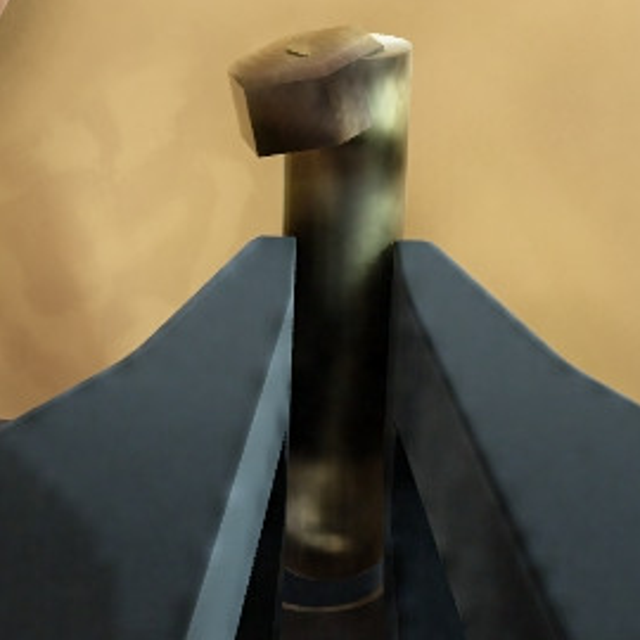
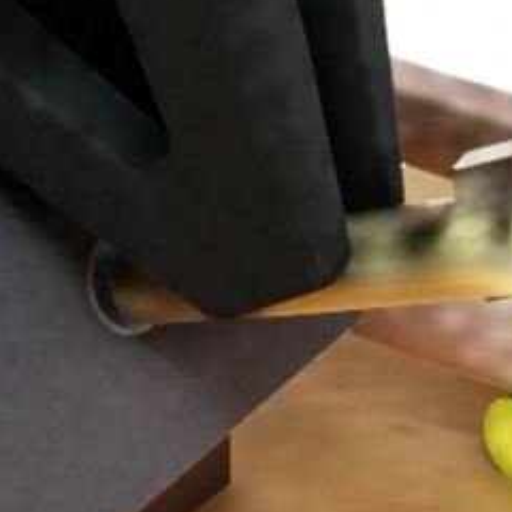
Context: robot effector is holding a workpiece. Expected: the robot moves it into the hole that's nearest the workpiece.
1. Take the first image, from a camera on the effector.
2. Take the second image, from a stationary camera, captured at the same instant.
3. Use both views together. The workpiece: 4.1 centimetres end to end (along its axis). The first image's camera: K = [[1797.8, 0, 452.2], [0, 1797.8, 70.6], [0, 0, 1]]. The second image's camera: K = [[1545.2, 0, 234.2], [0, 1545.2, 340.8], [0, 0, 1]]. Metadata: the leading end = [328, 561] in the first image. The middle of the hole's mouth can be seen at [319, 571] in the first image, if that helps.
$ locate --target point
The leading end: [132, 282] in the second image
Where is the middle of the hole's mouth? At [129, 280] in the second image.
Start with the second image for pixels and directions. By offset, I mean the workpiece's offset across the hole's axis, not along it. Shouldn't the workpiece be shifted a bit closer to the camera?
No

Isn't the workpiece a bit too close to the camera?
Yes

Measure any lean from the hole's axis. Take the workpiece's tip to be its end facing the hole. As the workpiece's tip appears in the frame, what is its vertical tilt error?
Tip tilted up

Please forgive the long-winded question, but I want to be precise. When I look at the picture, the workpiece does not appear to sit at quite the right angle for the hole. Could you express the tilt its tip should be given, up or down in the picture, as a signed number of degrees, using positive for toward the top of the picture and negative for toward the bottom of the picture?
-4°

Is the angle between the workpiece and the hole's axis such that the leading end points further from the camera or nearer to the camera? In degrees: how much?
Nearer, 1°

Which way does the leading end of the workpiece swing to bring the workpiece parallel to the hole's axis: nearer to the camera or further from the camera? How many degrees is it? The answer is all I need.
Further, 1°
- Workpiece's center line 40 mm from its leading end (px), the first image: [338, 46]
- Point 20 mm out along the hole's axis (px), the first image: [321, 335]
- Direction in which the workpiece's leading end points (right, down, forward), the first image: [-0.04, 0.96, 0.27]
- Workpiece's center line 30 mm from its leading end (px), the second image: [421, 251]
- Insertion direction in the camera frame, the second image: [-0.77, 0.13, 0.62]
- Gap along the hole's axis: 1.0 mm
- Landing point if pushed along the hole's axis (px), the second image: [125, 283]
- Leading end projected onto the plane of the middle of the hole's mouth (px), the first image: [328, 571]

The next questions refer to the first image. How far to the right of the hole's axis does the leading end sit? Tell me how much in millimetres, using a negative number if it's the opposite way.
0.7

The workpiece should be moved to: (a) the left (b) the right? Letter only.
a

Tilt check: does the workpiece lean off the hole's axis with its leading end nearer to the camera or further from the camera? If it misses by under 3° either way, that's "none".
Nearer

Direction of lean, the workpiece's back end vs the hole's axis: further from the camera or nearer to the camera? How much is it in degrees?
Further, 5°
